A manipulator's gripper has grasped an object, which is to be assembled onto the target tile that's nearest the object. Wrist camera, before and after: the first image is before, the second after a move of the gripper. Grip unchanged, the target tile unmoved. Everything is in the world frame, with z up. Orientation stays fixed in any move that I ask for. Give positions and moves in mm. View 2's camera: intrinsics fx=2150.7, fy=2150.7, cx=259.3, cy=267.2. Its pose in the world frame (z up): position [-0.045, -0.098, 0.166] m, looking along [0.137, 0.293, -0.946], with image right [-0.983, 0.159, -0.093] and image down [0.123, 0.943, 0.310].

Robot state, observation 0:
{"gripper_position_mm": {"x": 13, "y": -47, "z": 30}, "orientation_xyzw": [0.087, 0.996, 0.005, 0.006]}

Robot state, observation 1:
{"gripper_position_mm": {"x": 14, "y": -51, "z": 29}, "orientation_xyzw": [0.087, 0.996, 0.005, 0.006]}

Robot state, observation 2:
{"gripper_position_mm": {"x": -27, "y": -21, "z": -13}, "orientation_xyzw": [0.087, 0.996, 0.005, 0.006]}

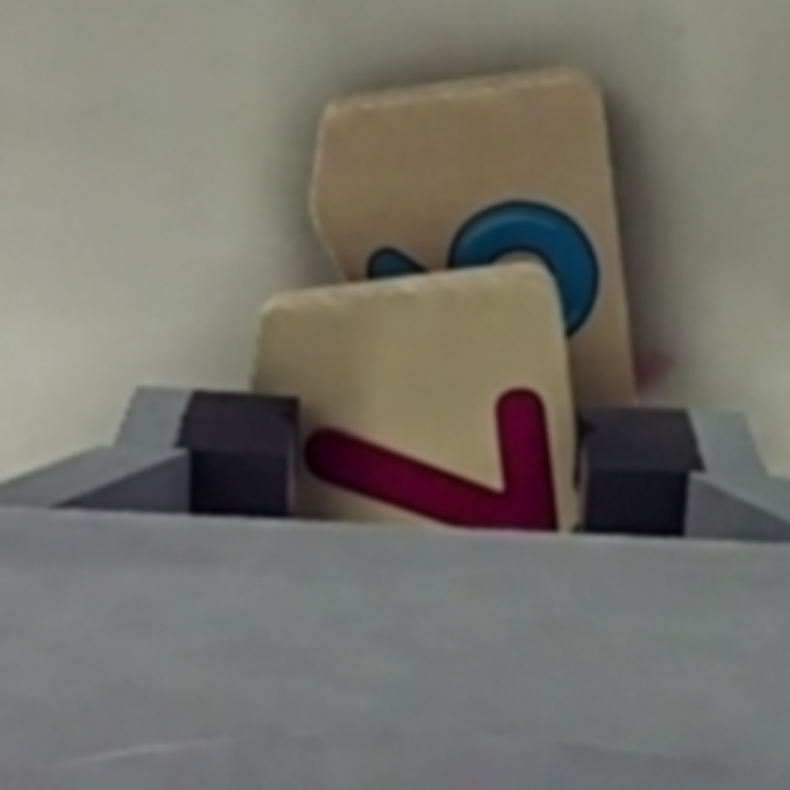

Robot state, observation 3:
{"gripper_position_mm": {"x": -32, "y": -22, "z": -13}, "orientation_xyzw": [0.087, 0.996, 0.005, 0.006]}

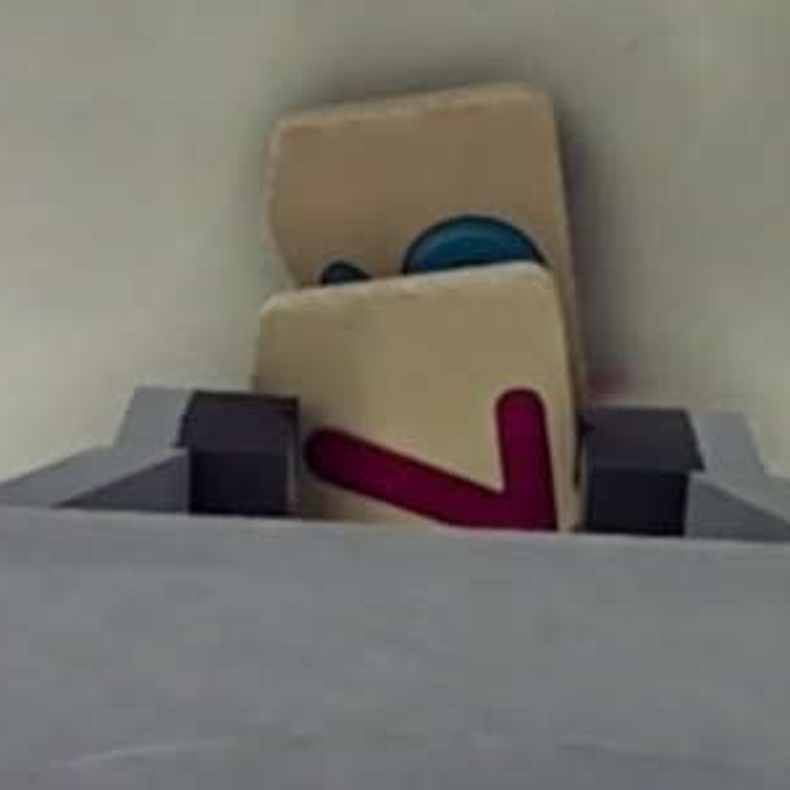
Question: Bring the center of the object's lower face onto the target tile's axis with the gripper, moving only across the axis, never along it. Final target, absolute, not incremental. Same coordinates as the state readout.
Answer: {"x": -34, "y": -34, "z": -13}
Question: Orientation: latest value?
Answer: [0.087, 0.996, 0.005, 0.006]
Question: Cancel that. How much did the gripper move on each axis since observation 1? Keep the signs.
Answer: {"x": -46, "y": 29, "z": -42}
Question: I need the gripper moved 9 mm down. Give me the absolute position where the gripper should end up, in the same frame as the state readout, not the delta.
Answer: {"x": -32, "y": -22, "z": -22}
